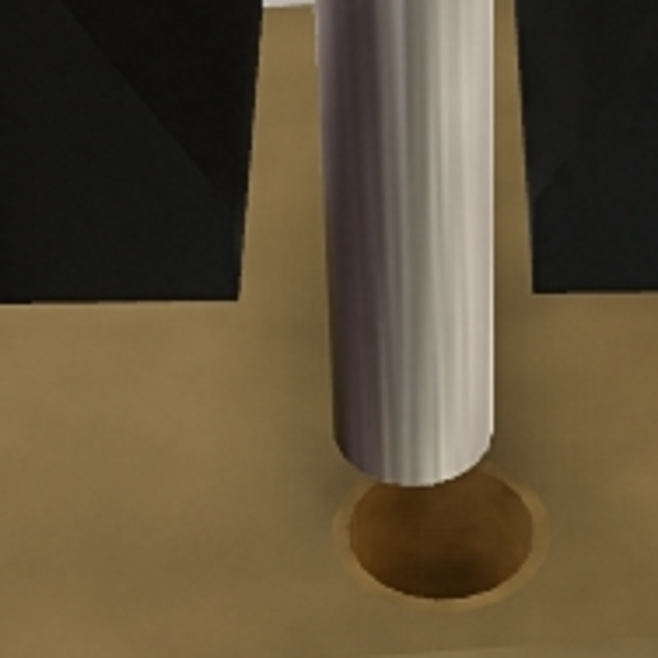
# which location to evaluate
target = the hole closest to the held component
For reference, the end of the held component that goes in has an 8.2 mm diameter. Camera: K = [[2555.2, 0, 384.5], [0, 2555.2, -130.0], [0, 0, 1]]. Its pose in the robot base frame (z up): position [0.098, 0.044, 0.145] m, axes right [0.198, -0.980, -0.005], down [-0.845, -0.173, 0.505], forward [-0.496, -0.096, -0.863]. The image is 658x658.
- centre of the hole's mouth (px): [441, 530]
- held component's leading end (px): [412, 433]
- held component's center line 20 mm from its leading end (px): [405, 117]
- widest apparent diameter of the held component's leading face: 161 px
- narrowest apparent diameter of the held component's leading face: 113 px
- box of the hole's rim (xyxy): [348, 464, 535, 600]
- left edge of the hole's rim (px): [347, 530]
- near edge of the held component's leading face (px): [413, 491]
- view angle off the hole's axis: 45.2°
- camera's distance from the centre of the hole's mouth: 13.4 cm
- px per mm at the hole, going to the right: 19.8
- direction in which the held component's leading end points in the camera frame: [0.02, 0.86, 0.51]
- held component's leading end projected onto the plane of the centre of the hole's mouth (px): [413, 479]
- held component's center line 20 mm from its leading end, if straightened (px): [409, 114]
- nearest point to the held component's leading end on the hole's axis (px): [441, 482]

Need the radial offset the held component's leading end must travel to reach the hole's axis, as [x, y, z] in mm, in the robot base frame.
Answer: [0.3, -1.4, 3.6]

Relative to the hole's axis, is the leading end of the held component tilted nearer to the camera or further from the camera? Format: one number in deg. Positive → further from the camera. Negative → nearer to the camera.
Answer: 0.6

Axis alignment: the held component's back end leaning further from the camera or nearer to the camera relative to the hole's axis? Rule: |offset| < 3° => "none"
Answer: none

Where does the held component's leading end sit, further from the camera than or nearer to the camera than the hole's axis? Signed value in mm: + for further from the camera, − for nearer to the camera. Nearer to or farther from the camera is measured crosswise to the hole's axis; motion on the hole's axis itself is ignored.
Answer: 3.6

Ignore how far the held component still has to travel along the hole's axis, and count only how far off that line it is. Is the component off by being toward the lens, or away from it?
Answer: Away from the lens, 3.6 mm.

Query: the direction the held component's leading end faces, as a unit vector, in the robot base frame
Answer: [-0.98, -0.22, -0.01]

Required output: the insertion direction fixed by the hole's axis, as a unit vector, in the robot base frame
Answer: [-0.98, -0.21, 0.00]

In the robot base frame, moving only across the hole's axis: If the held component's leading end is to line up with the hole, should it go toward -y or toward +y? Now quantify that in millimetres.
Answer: -y, 1.4 mm
